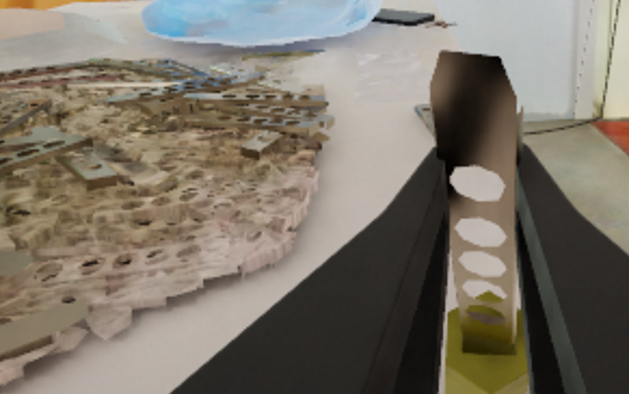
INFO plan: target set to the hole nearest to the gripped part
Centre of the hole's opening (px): [489, 338]
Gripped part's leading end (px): [489, 328]
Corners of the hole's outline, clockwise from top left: [462, 321], [516, 324], [517, 355], [461, 353]
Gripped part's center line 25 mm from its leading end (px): [488, 290]
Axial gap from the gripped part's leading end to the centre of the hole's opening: 3.5 mm
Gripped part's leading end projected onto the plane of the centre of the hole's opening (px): [488, 332]

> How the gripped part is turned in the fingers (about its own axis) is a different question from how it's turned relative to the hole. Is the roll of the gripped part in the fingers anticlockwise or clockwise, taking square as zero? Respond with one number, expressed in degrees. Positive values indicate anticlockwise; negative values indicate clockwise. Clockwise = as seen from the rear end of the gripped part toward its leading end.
-12.1

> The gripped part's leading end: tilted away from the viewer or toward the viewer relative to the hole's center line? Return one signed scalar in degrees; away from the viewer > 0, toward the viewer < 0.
-0.1

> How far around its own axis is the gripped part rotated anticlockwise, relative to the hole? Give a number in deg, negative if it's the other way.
-11.6

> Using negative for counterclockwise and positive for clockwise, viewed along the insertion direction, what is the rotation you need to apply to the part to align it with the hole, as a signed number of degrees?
-11.6°

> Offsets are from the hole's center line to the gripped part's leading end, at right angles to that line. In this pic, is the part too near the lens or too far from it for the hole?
Too far

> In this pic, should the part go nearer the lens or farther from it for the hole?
Nearer
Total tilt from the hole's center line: 4.6°
